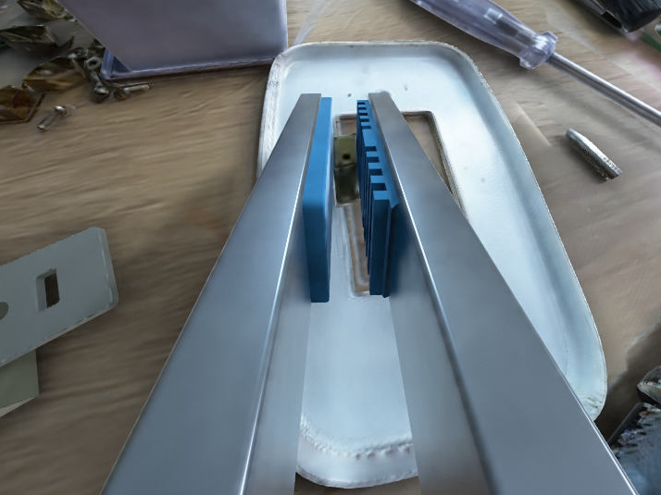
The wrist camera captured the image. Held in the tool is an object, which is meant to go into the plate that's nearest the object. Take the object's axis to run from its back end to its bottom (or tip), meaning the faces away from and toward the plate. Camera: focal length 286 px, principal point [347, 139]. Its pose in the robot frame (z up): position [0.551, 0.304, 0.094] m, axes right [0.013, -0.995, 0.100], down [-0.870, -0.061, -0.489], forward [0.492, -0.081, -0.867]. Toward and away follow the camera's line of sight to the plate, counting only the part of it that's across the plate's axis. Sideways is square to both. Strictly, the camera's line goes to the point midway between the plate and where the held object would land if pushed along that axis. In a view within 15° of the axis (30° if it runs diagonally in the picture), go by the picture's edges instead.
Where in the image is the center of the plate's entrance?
[405, 180]
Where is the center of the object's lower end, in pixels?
[344, 174]
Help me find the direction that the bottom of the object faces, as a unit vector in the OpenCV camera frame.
[-0.10, 0.45, 0.89]
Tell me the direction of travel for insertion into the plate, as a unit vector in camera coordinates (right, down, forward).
[-0.10, 0.49, 0.87]
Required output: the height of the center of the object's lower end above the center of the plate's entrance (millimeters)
2.2
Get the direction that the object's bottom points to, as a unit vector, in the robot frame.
[0.04, 0.00, -1.00]
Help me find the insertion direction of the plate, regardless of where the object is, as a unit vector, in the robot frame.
[0.00, 0.00, -1.00]
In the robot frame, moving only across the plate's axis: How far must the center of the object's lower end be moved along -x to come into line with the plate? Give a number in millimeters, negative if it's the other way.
0.2
